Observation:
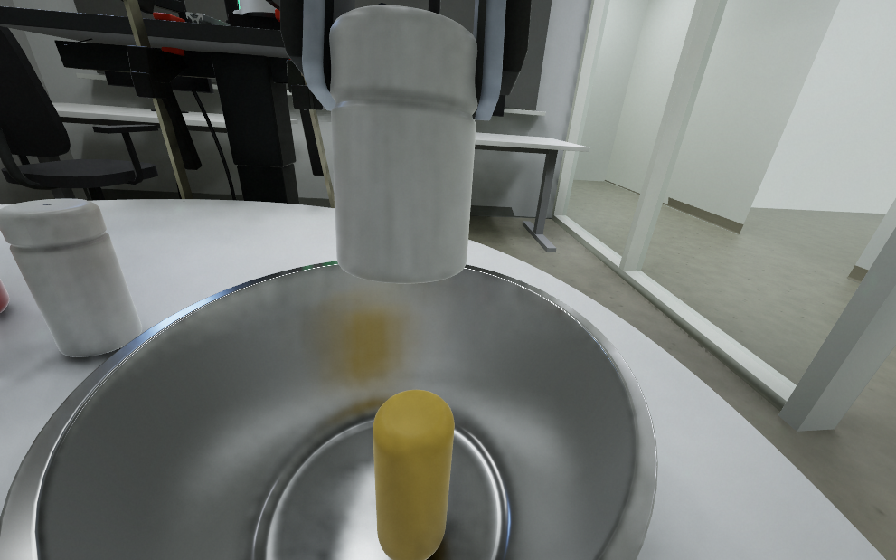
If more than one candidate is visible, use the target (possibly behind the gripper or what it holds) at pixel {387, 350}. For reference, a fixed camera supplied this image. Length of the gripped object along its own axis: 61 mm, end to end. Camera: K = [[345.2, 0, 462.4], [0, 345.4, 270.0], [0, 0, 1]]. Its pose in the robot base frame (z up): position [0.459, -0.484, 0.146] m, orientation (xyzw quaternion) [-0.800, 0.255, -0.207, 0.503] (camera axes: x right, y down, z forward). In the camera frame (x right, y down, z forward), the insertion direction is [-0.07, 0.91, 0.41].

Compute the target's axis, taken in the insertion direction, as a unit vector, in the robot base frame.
[0.00, 0.00, -1.00]
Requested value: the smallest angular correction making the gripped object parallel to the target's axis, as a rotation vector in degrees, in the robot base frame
[7, -4, 0]
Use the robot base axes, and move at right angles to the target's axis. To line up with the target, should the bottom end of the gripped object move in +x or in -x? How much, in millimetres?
-x, 6.8 mm
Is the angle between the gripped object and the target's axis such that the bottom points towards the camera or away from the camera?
Towards
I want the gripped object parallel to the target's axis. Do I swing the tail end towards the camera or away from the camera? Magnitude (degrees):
Towards, 8°
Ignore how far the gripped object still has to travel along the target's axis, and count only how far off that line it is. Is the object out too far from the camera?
Yes
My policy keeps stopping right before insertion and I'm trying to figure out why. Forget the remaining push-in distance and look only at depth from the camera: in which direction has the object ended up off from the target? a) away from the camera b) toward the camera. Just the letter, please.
a
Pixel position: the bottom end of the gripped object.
(403,266)
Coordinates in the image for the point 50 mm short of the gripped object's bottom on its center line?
(406,77)
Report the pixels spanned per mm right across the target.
3.3
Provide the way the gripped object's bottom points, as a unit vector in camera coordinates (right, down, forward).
[-0.06, 0.96, 0.28]
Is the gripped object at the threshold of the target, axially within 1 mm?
No
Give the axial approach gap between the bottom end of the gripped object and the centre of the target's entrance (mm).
26.6 mm
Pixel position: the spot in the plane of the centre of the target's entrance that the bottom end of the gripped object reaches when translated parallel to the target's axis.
(403,340)
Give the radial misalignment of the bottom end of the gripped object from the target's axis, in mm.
7.1 mm
